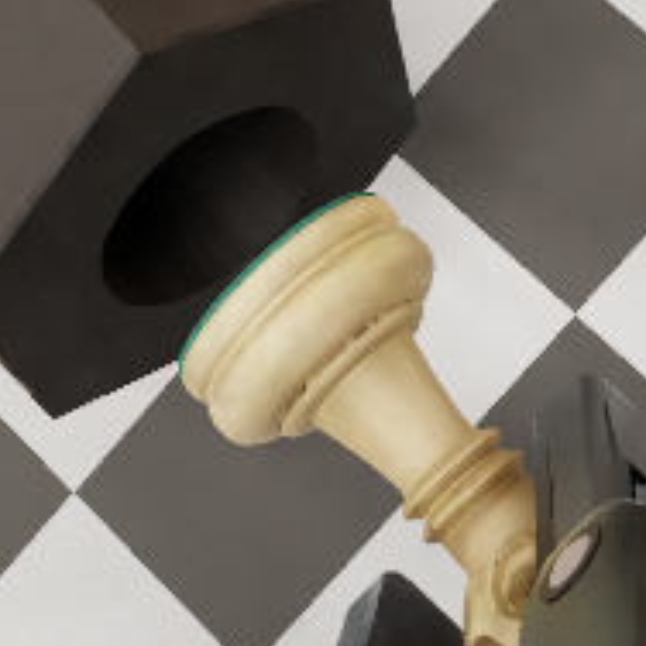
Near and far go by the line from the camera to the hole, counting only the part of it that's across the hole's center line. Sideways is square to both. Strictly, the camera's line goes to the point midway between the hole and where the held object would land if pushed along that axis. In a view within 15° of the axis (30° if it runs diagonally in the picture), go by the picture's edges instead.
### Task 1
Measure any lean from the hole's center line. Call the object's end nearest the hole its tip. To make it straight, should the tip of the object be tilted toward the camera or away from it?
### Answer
The tip should be tilted 9° away from the camera.
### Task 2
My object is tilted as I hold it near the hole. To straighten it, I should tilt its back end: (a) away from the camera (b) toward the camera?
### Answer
b
